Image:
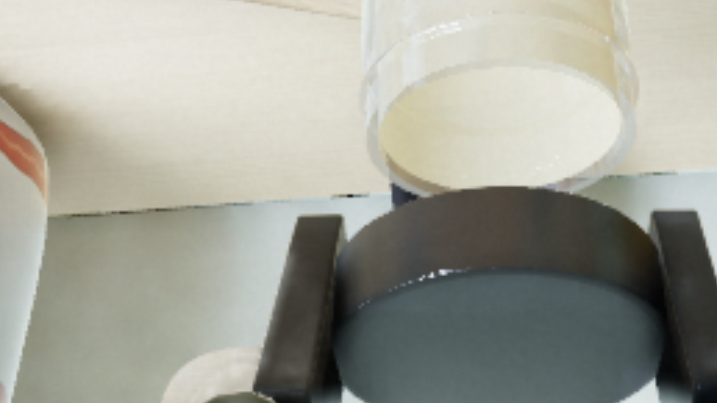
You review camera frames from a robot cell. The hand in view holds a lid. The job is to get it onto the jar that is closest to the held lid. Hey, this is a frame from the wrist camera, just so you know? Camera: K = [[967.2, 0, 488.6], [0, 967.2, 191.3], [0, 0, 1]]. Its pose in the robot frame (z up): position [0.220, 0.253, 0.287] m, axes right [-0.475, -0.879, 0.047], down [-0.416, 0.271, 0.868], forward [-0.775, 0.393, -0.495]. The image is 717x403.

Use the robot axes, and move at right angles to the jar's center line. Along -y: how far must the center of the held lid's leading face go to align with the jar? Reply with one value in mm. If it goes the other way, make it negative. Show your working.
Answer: Move right ≈ 2.0 mm, along [-0.44, -0.90, 0.00]
Move farther from the camera ≈ 0.5 mm, along [-0.90, 0.44, 0.00]
y: 2.0 × -0.9 + 0.5 × 0.44 = -1.6 mm
Answer: 1.6

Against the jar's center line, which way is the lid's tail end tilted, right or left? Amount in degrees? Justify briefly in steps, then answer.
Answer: Leading end at (497, 285)
10 mm back along its center line: (499, 343)
If it were straight, that would be at (500, 347)
The difference has a component of 0.6 px left
At about 6.76 px/mm, that's 0.6 / 6.76 = 0.1 mm
Its tail end leans asin(0.1 / 10) = 1° that way, so its leading end points right
Answer: 1° left

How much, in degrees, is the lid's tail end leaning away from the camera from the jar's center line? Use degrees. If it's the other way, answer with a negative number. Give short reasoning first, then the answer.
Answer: Leading end at (497, 285)
10 mm back along its center line: (499, 343)
If it were straight, that would be at (500, 347)
The difference has a component of 3.3 px closer to the camera
At about 2.41 px/mm, that's 3.3 / 2.41 = 1.4 mm
Its tail end leans asin(1.4 / 10) = 8° that way, so its leading end points farther from the camera
Answer: -8

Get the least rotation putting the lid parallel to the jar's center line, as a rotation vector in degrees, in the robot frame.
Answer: [-3, -7, 0]

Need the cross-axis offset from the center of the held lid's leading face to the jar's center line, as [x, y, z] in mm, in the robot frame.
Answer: [-1.4, -1.6, 0.0]

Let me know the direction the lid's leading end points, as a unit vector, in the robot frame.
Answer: [-0.13, 0.05, -0.99]
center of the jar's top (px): (501, 142)
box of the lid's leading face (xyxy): [331, 184, 661, 362]
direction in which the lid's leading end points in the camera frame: [-0.03, -0.79, 0.61]
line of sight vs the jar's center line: 57°
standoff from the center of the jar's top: 26.4 mm
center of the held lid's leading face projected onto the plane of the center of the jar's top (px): (489, 141)
